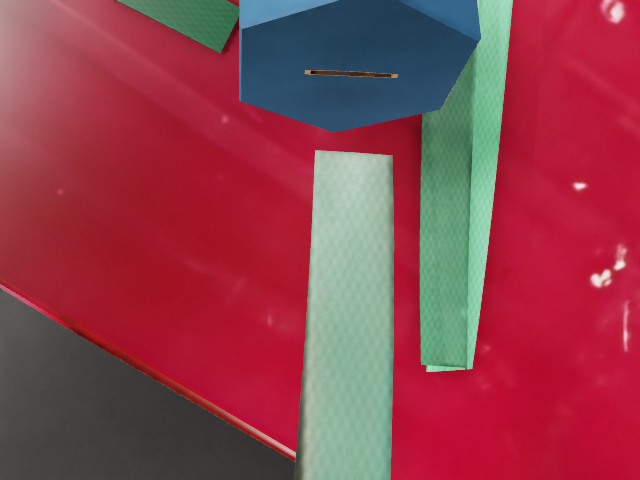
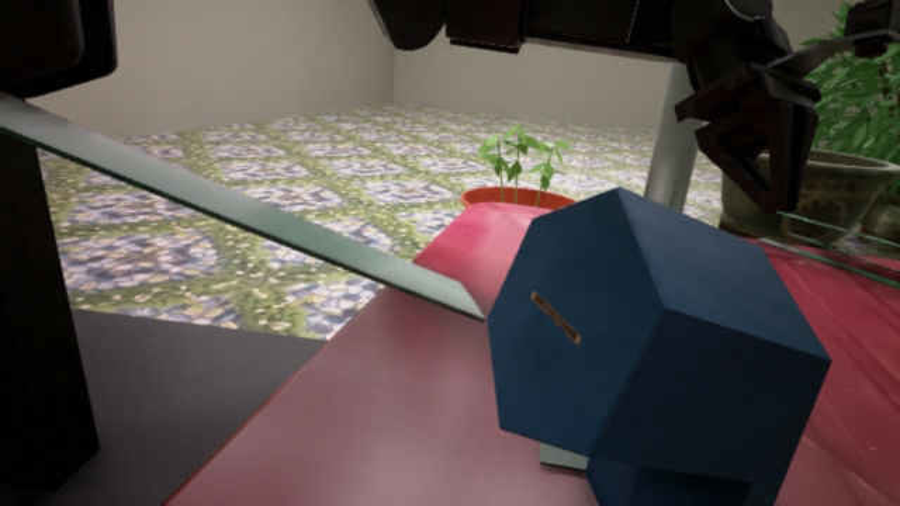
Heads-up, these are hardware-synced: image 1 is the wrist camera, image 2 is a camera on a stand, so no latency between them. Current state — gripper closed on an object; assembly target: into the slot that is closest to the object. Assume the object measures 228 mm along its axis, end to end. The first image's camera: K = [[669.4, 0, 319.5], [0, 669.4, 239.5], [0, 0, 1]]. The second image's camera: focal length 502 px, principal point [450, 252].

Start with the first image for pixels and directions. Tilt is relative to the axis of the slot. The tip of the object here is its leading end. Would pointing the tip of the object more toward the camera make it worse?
No

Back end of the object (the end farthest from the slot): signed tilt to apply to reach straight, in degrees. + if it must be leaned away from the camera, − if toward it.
6°

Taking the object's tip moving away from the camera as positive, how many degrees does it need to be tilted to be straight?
-6°

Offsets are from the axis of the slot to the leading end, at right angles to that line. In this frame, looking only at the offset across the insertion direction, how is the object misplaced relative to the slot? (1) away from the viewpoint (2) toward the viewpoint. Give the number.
1

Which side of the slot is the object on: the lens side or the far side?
the far side

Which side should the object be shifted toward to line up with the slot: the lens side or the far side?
the lens side

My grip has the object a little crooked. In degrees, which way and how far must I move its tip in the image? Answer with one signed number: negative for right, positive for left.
5°

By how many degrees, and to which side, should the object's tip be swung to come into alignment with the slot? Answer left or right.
5 degrees, left
